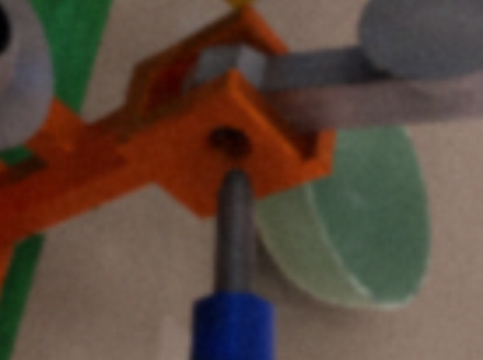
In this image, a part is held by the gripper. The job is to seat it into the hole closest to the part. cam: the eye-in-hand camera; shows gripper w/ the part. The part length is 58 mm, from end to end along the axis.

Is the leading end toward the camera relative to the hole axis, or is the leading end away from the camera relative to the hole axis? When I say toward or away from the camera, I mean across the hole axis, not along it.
away
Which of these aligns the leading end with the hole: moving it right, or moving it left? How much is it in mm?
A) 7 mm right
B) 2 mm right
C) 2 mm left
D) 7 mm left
C
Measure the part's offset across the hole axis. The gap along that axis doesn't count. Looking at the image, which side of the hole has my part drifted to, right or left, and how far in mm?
Right, 2 mm
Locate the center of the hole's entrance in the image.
[228, 143]
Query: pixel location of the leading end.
[236, 173]
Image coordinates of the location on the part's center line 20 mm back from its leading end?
[233, 283]
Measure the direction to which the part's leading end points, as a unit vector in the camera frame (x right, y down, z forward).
[0.02, -0.92, 0.38]
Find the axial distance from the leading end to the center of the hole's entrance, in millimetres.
2 mm
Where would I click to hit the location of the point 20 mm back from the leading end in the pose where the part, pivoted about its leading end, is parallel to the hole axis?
[216, 281]
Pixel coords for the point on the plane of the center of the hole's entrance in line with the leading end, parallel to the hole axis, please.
[238, 162]
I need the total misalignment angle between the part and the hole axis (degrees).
8 degrees
